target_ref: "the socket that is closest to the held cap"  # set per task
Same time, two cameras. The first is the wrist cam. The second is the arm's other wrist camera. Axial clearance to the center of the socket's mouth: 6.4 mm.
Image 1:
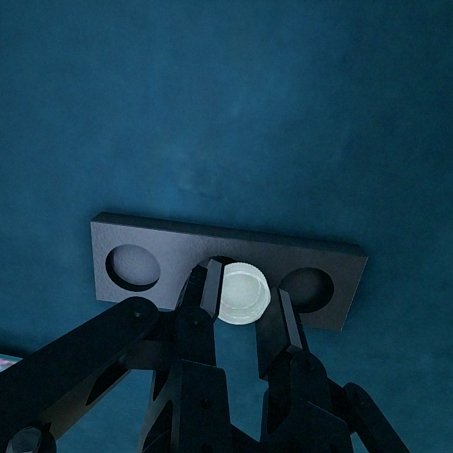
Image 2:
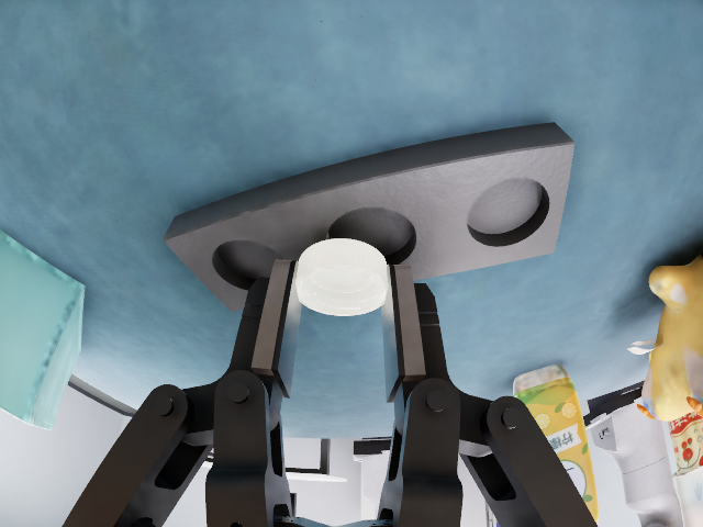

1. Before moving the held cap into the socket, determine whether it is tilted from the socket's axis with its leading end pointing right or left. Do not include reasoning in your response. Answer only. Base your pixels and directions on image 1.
Left
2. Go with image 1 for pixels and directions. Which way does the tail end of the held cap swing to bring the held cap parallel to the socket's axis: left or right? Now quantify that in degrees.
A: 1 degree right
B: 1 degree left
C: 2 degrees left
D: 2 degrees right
C
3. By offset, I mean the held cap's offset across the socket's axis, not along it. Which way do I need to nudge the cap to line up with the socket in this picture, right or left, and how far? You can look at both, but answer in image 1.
Left, 11 mm
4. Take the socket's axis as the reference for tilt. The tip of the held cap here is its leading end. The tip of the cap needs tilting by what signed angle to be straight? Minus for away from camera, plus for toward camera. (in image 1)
+4°
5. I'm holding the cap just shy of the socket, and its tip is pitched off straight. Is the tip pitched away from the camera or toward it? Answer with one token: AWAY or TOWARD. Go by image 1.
AWAY
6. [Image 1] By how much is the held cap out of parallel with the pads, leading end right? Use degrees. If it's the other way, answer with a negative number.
0
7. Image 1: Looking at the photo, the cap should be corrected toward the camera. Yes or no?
No
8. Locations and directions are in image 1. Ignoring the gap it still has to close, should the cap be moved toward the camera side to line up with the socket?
No
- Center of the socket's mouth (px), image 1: (219, 280)
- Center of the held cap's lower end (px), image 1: (238, 287)
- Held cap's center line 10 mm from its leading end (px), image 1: (239, 298)
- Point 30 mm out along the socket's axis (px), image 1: (214, 318)
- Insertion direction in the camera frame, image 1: [0.05, -0.39, 0.92]
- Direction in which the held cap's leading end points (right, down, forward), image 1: [0.01, -0.33, 0.94]
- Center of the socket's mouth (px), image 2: (371, 242)
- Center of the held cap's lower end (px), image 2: (342, 265)
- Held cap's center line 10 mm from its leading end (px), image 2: (341, 291)
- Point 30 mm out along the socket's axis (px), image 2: (375, 320)
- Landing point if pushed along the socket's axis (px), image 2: (343, 251)
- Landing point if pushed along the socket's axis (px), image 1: (238, 280)
